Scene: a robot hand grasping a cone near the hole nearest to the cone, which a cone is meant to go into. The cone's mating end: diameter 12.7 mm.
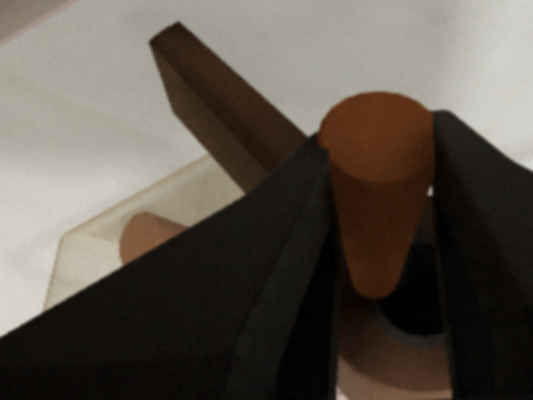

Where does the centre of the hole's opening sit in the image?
[424, 288]
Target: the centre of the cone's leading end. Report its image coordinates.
[374, 282]
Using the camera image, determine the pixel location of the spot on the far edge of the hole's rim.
[430, 243]
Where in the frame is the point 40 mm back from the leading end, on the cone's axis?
[381, 135]
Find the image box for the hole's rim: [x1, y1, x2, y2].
[376, 243, 472, 335]
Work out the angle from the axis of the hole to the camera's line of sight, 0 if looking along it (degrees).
20°
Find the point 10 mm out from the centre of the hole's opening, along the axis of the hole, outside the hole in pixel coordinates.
[429, 268]
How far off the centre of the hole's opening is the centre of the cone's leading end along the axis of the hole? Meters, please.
0.001 m
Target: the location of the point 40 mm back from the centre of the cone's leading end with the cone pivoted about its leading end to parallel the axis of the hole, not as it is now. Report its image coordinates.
[381, 180]
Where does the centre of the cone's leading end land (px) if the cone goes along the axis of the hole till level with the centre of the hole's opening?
[374, 285]
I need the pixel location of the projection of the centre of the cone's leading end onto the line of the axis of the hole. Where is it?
[425, 286]
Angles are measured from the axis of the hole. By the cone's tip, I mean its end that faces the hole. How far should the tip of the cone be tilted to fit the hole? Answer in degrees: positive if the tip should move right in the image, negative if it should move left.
-2°
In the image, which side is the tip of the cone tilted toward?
Right
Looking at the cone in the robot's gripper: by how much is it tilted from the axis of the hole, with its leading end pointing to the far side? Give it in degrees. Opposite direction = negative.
-10
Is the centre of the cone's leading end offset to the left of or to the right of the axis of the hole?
left
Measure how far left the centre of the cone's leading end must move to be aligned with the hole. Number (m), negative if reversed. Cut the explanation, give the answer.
-0.009
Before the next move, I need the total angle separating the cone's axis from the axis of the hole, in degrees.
10°
